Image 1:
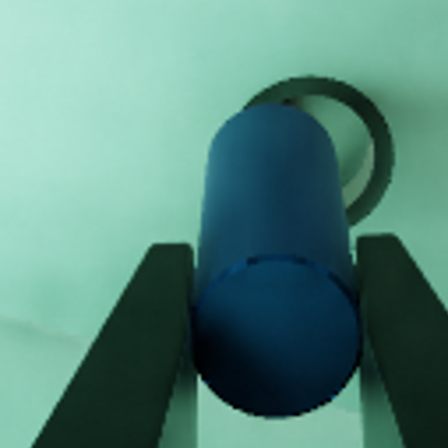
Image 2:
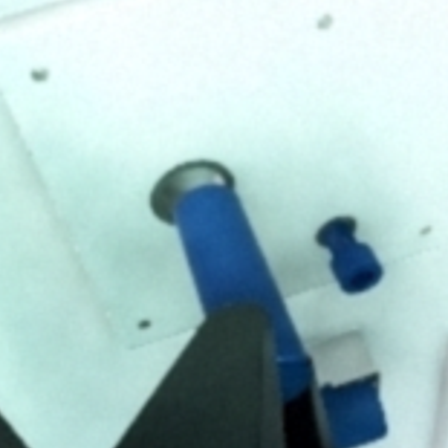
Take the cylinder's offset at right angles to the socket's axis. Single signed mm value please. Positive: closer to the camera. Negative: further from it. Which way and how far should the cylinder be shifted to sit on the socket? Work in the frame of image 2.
-5.8
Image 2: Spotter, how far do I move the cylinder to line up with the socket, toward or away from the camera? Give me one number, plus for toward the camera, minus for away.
-5.8 mm
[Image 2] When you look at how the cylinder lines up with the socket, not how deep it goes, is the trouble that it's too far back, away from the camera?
No
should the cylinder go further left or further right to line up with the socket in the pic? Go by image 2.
further left
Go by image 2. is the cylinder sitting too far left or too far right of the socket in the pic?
too far right
